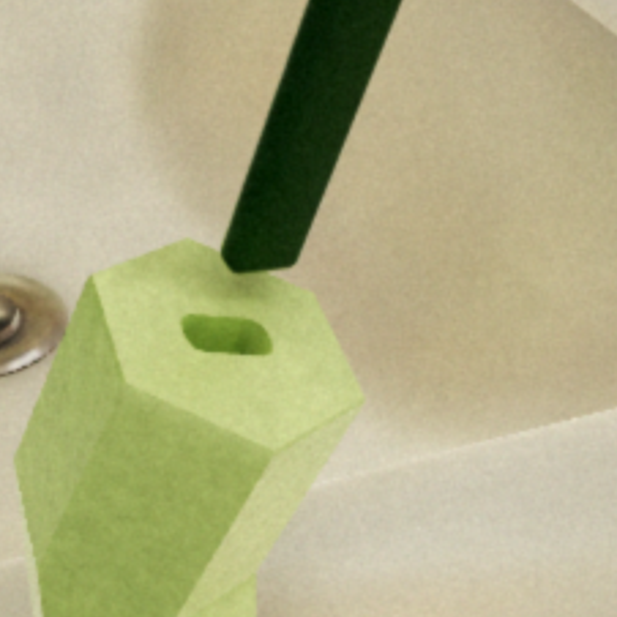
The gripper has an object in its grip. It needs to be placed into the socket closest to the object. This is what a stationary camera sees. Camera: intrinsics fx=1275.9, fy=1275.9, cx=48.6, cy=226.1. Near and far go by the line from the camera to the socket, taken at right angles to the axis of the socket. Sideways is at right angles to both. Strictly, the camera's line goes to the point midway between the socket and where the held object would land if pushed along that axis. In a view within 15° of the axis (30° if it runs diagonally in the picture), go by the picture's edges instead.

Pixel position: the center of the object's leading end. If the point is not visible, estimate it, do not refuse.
[256, 264]
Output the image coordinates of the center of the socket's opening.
[227, 334]
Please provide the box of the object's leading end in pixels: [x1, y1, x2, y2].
[217, 250, 294, 280]
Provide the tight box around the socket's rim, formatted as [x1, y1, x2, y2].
[181, 314, 272, 356]
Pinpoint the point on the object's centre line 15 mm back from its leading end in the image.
[299, 150]
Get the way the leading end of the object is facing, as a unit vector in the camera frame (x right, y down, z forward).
[-0.20, 0.79, 0.58]
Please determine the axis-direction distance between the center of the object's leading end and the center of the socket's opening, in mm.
3.2
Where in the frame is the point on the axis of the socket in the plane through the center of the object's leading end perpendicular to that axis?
[238, 312]
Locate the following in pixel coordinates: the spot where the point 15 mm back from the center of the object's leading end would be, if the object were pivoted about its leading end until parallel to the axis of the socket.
[311, 156]
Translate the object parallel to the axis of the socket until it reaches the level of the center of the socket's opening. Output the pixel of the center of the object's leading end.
[244, 286]
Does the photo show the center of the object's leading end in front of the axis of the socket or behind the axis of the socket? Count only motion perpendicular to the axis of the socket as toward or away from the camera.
behind
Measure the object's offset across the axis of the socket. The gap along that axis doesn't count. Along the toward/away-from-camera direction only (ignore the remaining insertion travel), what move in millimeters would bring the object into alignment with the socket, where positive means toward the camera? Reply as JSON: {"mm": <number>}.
{"mm": 9.1}
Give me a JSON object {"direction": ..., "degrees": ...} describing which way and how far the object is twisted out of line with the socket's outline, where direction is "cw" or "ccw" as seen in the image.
{"direction": "ccw", "degrees": 10.5}
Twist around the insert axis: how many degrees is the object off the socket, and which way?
10.5°, counterclockwise
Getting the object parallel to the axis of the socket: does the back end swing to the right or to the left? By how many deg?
5.4° right
